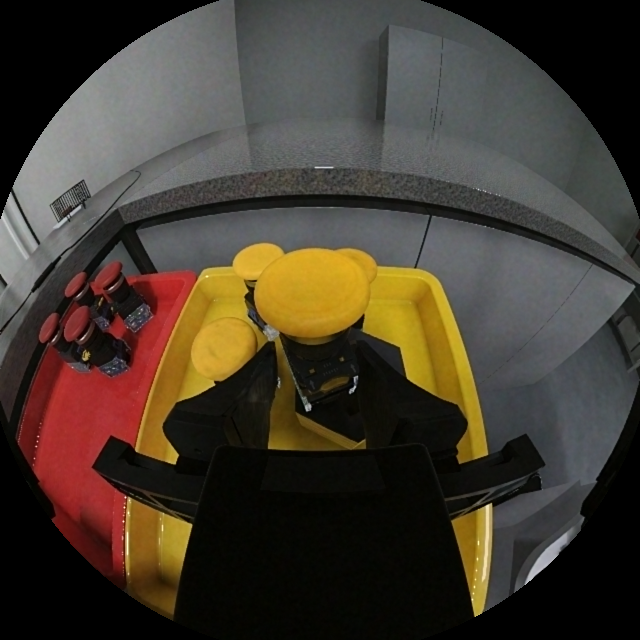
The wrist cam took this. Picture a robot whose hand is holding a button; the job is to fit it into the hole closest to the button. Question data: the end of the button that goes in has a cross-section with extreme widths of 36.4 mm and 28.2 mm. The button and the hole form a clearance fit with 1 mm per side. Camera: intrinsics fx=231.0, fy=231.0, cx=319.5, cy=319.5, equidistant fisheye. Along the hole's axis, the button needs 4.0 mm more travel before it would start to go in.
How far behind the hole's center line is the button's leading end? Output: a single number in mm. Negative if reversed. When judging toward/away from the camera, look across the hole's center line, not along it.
-4.4

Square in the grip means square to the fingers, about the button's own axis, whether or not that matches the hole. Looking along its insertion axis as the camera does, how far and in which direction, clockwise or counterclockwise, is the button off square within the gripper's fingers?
It's 22° counterclockwise off square in the fingers.

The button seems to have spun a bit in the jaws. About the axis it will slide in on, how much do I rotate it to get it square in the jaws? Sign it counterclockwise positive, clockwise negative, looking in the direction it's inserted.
-22°

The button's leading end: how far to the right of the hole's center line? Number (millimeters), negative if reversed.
-19.2

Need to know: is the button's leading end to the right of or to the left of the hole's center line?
Left

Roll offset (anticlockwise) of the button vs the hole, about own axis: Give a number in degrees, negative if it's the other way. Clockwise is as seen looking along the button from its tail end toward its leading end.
-9

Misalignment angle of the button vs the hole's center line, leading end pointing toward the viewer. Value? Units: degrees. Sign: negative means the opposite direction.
0

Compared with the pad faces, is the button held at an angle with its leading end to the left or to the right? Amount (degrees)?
Right, 3°

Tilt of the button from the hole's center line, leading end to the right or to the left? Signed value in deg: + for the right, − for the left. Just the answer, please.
1

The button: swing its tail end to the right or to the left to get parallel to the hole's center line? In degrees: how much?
Right, 1°

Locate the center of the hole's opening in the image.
(352, 377)

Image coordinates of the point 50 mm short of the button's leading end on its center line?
(314, 325)

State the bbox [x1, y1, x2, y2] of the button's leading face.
[287, 347, 353, 411]

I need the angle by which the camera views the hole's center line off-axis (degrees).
24°

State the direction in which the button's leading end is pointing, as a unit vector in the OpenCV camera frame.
[0.03, 0.62, 0.79]

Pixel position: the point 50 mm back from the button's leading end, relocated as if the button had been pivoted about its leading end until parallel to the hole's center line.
(317, 326)

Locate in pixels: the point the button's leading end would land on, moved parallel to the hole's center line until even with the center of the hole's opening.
(319, 380)

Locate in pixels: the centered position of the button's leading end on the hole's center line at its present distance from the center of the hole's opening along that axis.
(353, 374)
